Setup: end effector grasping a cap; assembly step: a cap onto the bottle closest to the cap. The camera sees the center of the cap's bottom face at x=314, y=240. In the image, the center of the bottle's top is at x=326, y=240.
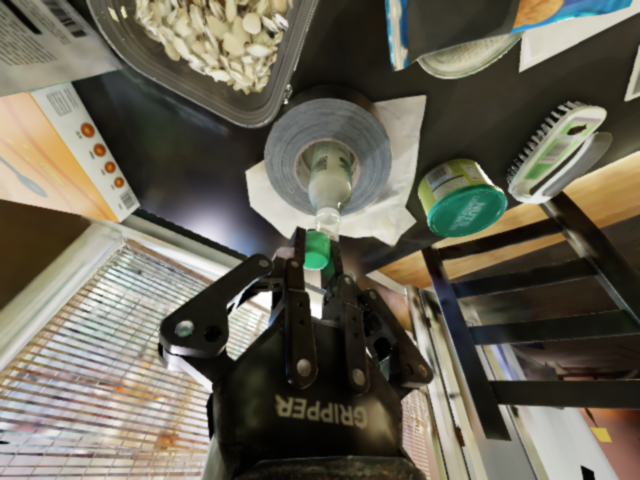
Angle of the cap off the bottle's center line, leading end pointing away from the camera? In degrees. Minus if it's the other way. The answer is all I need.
0
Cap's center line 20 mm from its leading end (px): x=312, y=260
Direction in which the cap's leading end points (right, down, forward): [0.07, -0.77, 0.64]
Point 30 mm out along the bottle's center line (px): x=324, y=270
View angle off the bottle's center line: 50°
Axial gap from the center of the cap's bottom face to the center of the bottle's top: 5 mm
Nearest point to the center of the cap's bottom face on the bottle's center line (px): x=326, y=244
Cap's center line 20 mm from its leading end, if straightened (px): x=312, y=260
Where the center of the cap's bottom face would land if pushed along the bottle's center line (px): x=315, y=236
